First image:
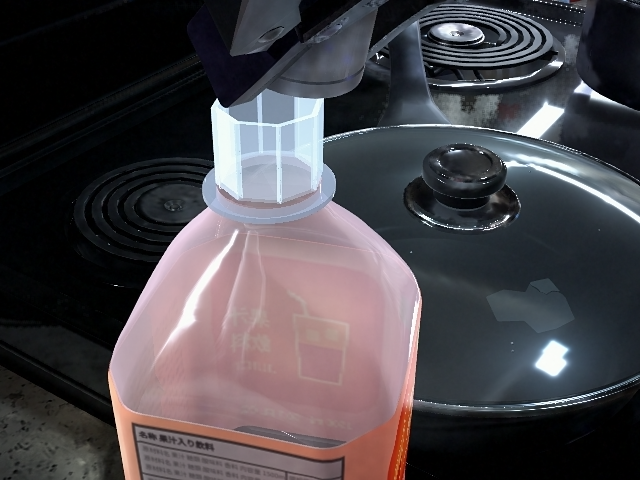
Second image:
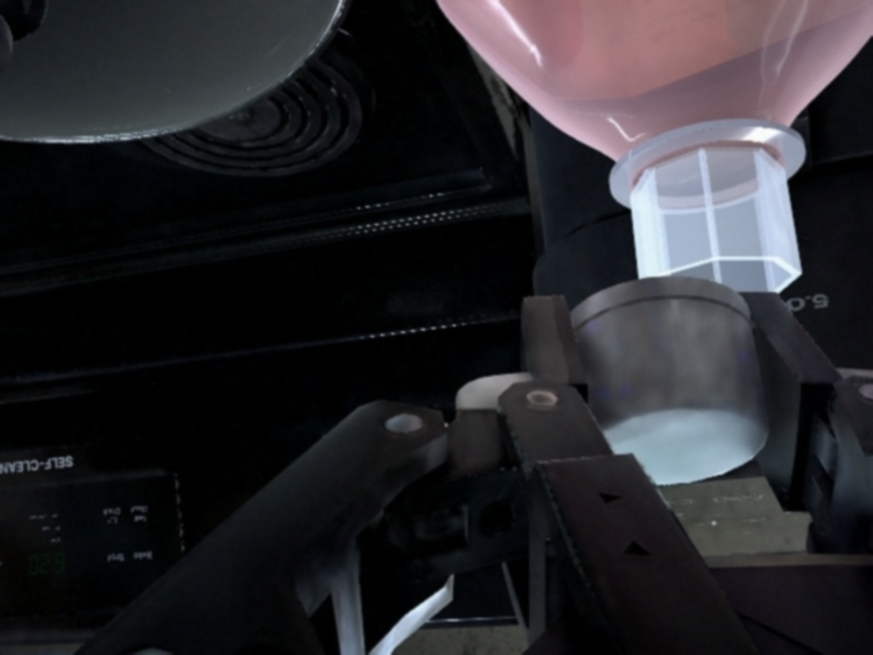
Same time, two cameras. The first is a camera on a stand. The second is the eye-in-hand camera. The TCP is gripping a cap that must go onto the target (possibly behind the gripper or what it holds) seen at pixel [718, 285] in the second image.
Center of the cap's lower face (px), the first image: (298, 62)
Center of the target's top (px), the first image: (268, 101)
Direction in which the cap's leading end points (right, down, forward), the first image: [-0.20, 0.71, 0.68]
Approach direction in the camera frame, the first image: [-0.02, 0.83, 0.56]
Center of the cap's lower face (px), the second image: (652, 326)
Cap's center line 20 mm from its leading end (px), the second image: (668, 430)
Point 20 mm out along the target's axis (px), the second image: (734, 398)
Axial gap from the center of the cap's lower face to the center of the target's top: 6.0 mm
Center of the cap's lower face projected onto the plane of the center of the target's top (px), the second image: (648, 293)
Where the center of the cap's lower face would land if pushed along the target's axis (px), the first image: (298, 85)
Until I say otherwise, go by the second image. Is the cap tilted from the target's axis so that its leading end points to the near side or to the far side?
Far side
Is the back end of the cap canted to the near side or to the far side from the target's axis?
Near side
